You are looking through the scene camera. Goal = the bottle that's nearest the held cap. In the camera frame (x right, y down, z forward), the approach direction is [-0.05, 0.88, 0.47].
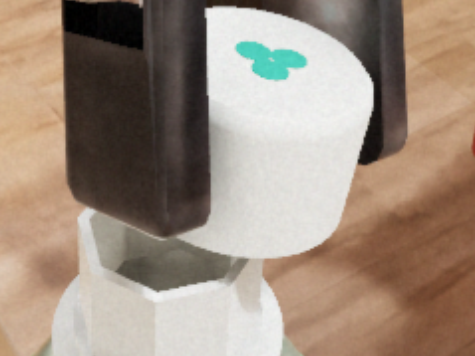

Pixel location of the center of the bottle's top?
(171, 226)

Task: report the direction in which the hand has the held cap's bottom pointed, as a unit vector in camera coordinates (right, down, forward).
[-0.21, 0.92, 0.34]

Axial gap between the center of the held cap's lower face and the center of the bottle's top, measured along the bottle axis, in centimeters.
0.4 cm

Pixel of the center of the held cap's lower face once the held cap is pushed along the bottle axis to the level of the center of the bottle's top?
(232, 203)

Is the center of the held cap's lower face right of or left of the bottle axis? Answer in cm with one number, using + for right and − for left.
+0.8

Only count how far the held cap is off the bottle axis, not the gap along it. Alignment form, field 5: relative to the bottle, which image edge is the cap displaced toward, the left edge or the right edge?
Right edge

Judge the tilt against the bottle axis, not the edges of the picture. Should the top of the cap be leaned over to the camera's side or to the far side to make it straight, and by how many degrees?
To the camera's side, 8 degrees.

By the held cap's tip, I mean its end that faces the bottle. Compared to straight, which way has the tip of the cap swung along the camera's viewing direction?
Toward the camera

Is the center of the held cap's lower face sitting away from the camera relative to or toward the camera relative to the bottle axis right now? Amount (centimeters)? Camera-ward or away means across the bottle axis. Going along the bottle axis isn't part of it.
away, 0.4 cm

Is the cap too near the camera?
No

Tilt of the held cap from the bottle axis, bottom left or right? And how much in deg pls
left, 10°

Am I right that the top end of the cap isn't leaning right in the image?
No
